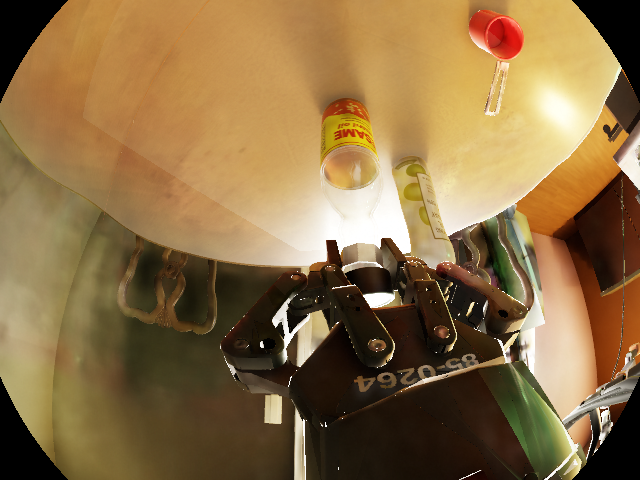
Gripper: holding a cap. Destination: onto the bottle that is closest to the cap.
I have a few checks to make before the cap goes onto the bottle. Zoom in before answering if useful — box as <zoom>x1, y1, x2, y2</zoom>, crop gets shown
<zoom>310, 230, 410, 330</zoom>
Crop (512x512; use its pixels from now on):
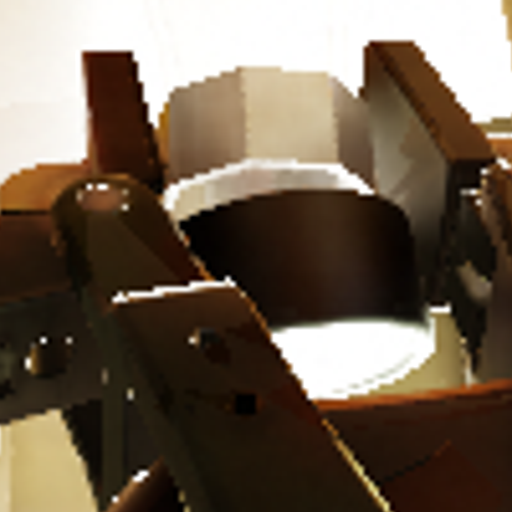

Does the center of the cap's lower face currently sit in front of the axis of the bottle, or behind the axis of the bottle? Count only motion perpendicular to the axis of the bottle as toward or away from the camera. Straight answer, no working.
In front

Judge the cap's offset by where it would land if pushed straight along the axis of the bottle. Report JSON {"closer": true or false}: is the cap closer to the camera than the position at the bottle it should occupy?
{"closer": true}

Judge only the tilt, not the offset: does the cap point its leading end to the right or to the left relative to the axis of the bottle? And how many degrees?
Left, 5.2°

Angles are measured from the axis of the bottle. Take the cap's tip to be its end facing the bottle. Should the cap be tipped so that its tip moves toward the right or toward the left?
Its tip should move toward the right.

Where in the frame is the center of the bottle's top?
[266, 208]

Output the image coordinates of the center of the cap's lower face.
[273, 245]

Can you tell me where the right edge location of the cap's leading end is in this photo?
[410, 223]

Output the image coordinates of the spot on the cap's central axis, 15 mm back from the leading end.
[291, 357]

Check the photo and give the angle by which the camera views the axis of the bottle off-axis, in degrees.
66.6°

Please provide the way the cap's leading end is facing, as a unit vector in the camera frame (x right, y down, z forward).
[-0.07, -0.84, 0.54]

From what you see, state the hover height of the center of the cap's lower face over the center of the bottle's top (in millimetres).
7.9 mm

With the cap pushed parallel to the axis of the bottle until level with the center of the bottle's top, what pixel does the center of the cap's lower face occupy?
[270, 189]
